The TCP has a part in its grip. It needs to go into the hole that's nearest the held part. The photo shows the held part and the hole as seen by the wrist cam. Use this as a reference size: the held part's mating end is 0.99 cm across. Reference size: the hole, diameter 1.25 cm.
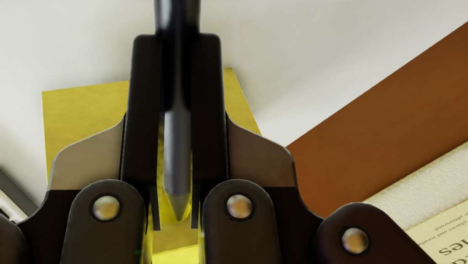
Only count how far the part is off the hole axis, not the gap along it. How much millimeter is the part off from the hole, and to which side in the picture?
2 mm to the right
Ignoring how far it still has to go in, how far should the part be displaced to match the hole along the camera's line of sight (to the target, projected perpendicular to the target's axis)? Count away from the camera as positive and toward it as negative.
+6 mm
